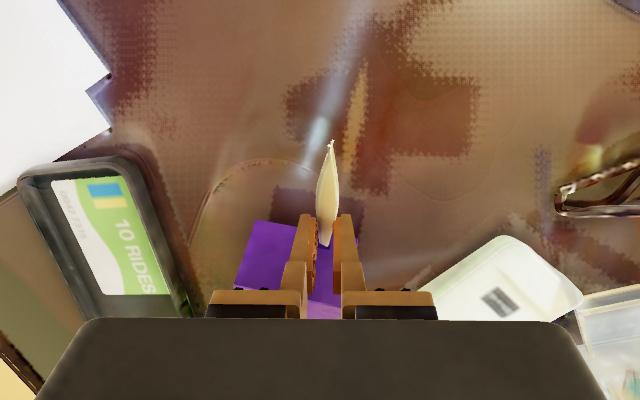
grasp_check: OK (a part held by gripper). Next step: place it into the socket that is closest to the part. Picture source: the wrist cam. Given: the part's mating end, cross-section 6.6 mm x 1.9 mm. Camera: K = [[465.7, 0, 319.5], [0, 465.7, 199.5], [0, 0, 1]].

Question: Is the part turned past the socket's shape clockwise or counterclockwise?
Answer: clockwise

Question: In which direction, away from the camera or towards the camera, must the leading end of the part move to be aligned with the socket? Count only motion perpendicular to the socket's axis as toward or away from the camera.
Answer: away

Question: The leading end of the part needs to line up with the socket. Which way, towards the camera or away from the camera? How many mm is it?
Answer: away, 8 mm

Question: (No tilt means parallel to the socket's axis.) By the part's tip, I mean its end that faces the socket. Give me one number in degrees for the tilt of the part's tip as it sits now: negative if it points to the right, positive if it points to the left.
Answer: +2°

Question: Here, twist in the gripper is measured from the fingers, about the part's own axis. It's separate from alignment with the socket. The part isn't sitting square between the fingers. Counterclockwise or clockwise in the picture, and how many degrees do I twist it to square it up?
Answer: Counterclockwise, 27°

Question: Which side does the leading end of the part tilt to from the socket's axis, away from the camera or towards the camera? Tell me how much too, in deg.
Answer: towards, 2°

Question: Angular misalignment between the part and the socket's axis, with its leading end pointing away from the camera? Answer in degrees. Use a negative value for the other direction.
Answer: -2
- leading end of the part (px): x=323, y=243
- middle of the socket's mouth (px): x=321, y=244
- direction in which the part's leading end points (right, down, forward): [-0.03, 0.57, 0.82]
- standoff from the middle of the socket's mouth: 16 mm
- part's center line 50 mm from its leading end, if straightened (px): x=325, y=180
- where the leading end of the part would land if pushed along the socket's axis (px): x=323, y=259
